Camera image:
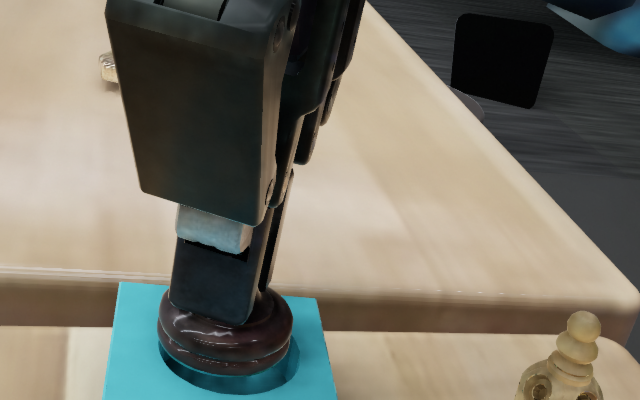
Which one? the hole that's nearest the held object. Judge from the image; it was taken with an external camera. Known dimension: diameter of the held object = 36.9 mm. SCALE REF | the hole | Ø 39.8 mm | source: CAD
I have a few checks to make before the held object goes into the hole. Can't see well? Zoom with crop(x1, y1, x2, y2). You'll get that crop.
crop(130, 90, 440, 400)
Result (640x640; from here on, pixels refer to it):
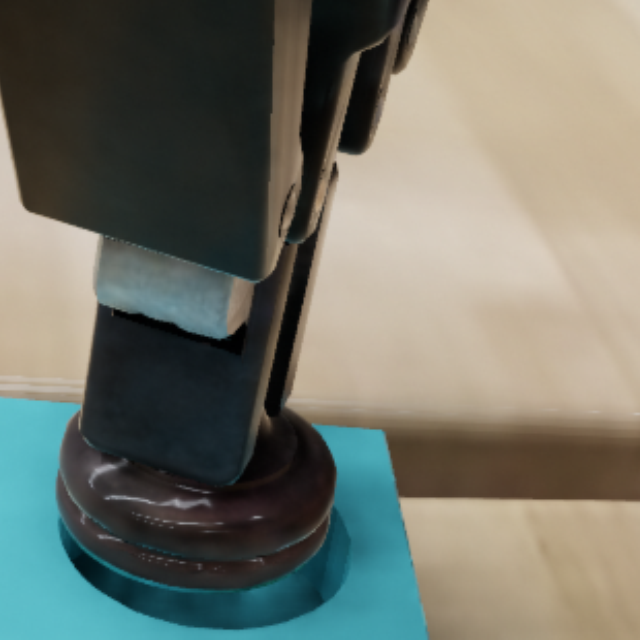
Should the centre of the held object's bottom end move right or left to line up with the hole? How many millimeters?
Right, 2 mm
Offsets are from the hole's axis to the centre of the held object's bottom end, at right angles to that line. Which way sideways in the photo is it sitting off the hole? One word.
left
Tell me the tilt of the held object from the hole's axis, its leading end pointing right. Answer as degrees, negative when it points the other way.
0
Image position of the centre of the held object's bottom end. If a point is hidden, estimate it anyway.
x=192, y=512
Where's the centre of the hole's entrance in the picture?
x=206, y=532
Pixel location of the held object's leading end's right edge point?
x=326, y=533
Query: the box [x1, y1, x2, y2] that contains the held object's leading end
[54, 436, 324, 598]
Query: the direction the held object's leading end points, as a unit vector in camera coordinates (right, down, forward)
[-0.19, 0.88, 0.43]
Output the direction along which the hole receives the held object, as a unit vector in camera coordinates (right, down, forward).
[-0.18, 0.88, 0.43]
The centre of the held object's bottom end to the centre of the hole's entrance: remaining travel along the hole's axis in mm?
2 mm
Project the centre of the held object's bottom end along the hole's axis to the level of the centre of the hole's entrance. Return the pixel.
x=189, y=526
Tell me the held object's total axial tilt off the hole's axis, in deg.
0°
